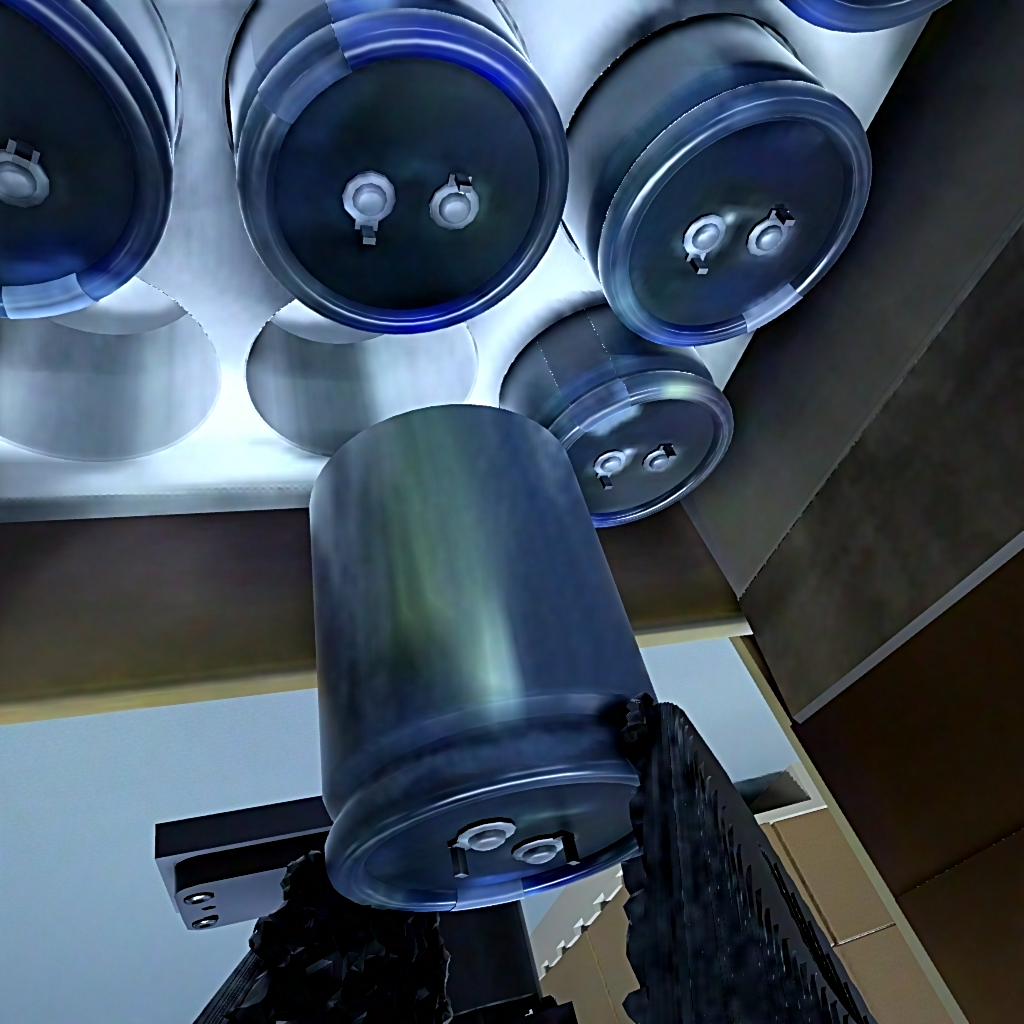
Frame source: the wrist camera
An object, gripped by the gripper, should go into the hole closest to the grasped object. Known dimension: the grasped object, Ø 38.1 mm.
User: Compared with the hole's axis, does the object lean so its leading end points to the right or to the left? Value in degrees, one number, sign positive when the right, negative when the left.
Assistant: 2
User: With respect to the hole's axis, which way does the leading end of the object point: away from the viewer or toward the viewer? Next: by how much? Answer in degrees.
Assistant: away, 4°
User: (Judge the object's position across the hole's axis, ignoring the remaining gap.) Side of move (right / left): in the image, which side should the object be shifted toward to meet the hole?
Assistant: Left
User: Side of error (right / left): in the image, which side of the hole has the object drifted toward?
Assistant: Right
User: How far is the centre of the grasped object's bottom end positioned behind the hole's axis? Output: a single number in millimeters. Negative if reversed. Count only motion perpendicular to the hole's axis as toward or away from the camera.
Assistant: -3.5
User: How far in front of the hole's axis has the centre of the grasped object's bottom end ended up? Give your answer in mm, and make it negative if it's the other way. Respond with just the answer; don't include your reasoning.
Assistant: 3.5
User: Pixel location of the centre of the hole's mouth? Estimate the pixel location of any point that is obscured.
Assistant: [365, 379]
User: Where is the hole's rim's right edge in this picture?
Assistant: [477, 356]
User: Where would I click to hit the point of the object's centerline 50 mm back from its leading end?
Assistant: [515, 852]
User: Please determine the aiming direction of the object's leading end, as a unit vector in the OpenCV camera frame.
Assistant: [-0.21, -0.74, 0.64]
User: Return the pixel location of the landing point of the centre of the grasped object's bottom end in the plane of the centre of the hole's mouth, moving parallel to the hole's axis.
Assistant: [406, 355]
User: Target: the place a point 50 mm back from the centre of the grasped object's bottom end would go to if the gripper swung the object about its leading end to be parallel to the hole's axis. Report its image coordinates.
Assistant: [536, 856]
